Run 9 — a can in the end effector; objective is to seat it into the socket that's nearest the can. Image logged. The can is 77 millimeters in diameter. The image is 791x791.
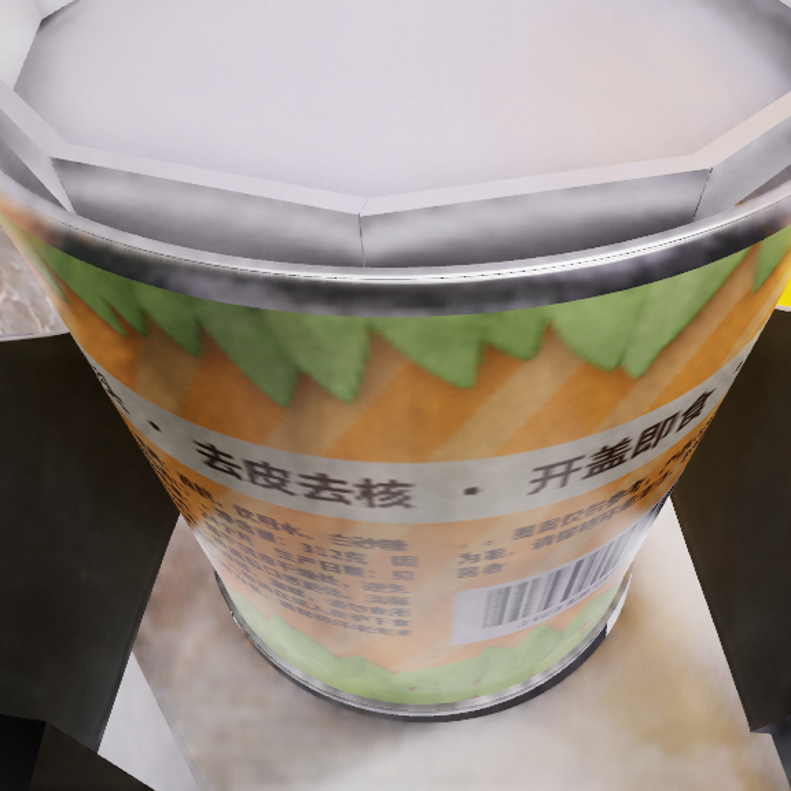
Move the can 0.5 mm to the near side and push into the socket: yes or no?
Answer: No. That move goes the wrong way. Swing the can's tail end 8° to the far side, pivoting on its leading end. Shift the can 0.5 mm to the far side. Then slide it straight in.
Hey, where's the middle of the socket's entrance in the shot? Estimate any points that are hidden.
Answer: (423, 509)
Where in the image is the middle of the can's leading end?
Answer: (420, 489)
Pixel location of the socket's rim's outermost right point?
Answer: (627, 511)
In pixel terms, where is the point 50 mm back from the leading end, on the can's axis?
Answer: (416, 281)
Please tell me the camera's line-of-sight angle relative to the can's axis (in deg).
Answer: 31°
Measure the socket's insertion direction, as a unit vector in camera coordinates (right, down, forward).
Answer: [0.01, 0.73, 0.68]
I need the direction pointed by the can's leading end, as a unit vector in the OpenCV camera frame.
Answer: [0.03, 0.63, 0.78]
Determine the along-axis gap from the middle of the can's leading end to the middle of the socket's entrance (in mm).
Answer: 6.7 mm
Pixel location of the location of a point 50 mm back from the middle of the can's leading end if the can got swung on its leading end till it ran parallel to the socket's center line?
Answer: (422, 248)
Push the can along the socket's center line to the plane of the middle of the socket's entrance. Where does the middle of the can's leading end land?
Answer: (420, 511)
